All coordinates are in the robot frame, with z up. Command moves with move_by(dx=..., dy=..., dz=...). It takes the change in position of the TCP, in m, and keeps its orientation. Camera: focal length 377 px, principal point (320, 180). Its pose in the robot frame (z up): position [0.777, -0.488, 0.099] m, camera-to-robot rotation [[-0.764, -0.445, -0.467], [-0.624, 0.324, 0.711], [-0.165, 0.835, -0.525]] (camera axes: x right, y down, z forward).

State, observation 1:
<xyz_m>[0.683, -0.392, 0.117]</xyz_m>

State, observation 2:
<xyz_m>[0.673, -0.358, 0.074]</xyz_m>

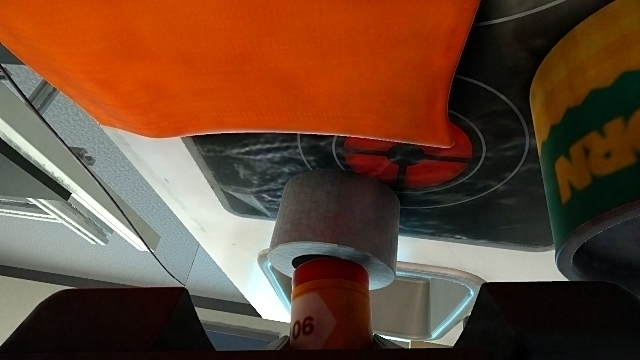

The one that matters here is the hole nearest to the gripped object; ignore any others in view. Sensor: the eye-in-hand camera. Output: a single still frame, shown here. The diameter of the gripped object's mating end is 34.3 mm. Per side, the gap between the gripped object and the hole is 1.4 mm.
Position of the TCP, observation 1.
[0.683, -0.392, 0.117]

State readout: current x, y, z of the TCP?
[0.673, -0.358, 0.074]

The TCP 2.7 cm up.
move_by(dx=0.000, dy=0.000, dz=0.027)
